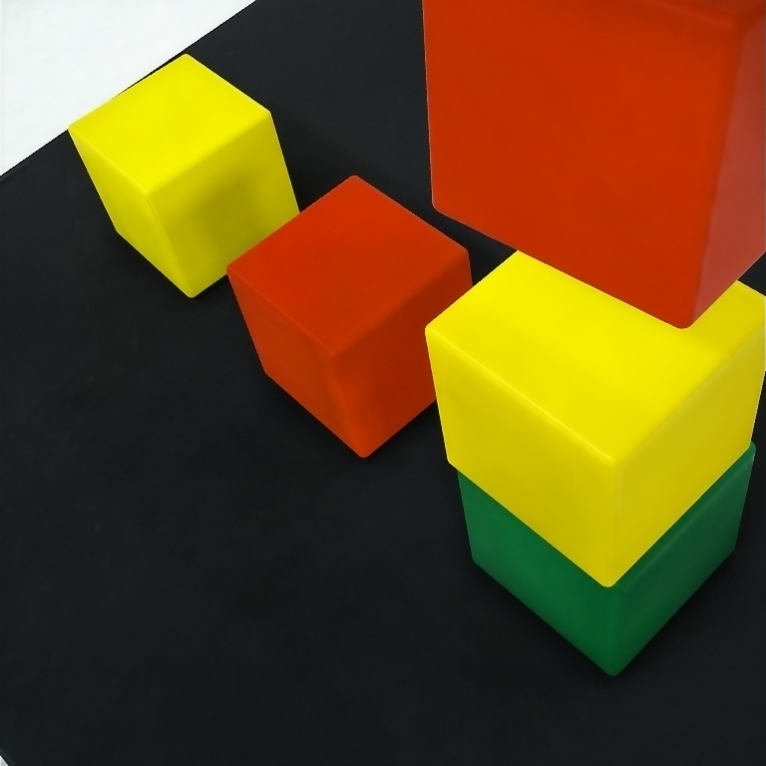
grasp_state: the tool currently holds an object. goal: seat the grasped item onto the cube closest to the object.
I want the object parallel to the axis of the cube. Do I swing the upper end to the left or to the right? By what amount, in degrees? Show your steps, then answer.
Bottom at (635, 195)
30 mm back along its center line: (655, 30)
If it were straight, that would be at (642, 45)
The difference has a component of 13.0 px to the right
At about 6.95 px/mm, that's 13.0 / 6.95 = 1.9 mm
Its upper end leans asin(1.9 / 30) = 4° that way, so its bottom points to the left
Answer: left, 4 degrees
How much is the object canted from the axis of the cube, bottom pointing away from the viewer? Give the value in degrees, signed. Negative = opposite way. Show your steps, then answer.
If it were straight, the object would be seen about 47° from end-on
It's seen about 54° from end-on
Its upper end leans 54 - 47 = 7° away from the viewer, so its bottom points toward the viewer
Answer: -7
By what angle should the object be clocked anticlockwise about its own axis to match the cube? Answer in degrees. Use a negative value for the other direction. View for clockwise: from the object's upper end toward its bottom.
-6
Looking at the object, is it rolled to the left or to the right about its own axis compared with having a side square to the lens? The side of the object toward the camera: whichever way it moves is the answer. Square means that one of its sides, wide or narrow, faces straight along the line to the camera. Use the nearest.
left
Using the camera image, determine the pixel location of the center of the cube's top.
(597, 314)
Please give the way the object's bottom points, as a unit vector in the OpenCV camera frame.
[0.07, 0.70, 0.72]
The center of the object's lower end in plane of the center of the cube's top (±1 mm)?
no
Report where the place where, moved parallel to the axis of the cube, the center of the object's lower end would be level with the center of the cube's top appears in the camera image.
(630, 324)
